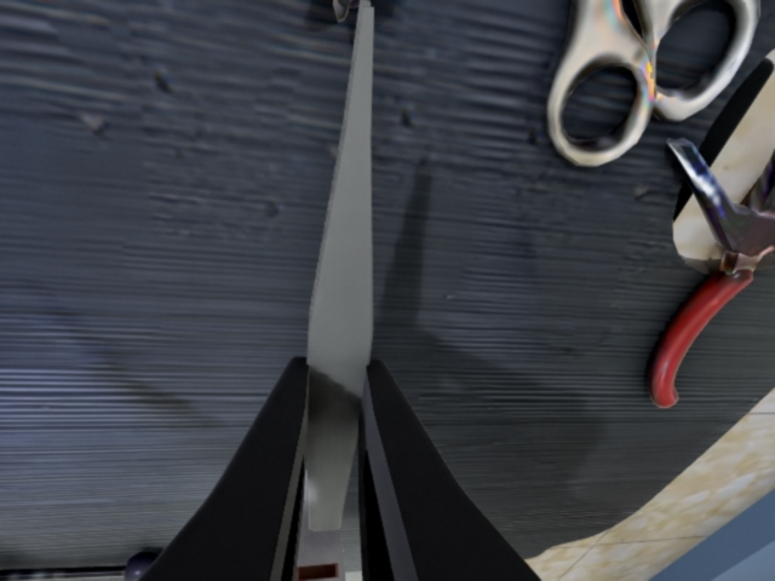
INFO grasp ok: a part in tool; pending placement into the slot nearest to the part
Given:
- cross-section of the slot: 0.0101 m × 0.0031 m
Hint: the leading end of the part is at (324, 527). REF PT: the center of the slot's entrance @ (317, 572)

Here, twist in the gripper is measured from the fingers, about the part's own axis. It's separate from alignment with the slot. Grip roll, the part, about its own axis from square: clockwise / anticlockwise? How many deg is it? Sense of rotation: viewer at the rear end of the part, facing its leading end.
anticlockwise, 1 deg
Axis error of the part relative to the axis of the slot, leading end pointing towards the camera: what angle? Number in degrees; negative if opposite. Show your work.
If it were straight, the part would be seen about 24° from end-on
It's seen about 24° from end-on
Its rear end leans 24 - 24 = 0°
So: 0
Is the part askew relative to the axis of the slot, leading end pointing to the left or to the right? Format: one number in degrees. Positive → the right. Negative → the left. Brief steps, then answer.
Leading end at (324, 527)
50 mm back along its center line: (333, 407)
If it were straight, that would be at (337, 406)
The difference has a component of 3.8 px to the left
At about 5.3 px/mm, that's 3.8 / 5.3 = 0.7 mm
Its rear end leans asin(0.7 / 50) = 1° that way, so its leading end points to the right
So: 1
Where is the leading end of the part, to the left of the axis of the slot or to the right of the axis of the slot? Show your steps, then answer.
Leading end at (324, 527), slot at (317, 572)
Gap along the axis ≈ 19.2 mm
Pushed straight in, it lands at (320, 558)
Its miss has a component of 2.3 px to the right
Scale that way ≈ 3.58 px/mm
Offset = 2.3 / 3.58 = 0.6 mm
So: right
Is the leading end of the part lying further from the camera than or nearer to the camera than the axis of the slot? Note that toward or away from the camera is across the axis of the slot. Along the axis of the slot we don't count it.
further
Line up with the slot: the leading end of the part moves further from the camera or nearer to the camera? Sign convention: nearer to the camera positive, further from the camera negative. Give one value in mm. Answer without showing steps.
3.6
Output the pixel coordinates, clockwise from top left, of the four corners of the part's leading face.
(309, 524), (339, 522), (339, 530), (308, 531)
